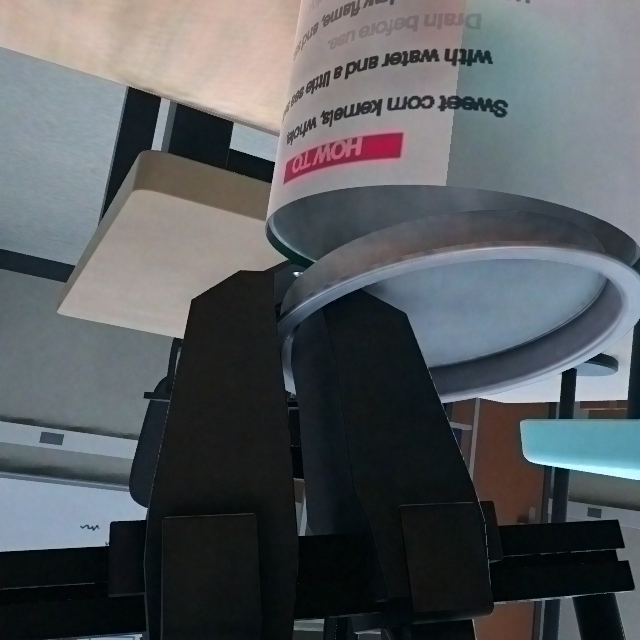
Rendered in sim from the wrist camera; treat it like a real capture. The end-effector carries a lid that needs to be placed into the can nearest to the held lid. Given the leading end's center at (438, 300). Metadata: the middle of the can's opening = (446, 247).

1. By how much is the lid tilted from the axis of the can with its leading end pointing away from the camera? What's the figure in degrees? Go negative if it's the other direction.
+12
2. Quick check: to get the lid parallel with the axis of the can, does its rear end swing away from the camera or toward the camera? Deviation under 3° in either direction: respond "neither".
Away
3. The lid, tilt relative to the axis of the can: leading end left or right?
Left
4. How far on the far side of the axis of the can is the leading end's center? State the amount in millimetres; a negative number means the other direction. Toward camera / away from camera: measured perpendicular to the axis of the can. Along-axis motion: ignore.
+0.1
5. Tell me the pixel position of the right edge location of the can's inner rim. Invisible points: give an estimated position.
(629, 263)
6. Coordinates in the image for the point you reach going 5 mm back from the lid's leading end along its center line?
(443, 325)
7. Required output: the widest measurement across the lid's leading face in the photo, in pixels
331 px
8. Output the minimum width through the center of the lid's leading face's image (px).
142 px
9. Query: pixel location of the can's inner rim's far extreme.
(441, 290)
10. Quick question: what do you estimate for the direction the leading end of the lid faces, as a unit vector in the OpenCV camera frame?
[-0.09, -0.90, 0.42]
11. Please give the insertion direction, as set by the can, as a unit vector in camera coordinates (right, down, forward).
[0.14, -0.97, 0.19]
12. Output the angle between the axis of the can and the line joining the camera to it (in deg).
72°
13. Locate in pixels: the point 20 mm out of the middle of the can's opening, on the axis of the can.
(434, 356)
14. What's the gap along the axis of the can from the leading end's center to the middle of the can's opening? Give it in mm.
9.9 mm
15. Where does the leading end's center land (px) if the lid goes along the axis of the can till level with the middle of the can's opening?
(444, 247)
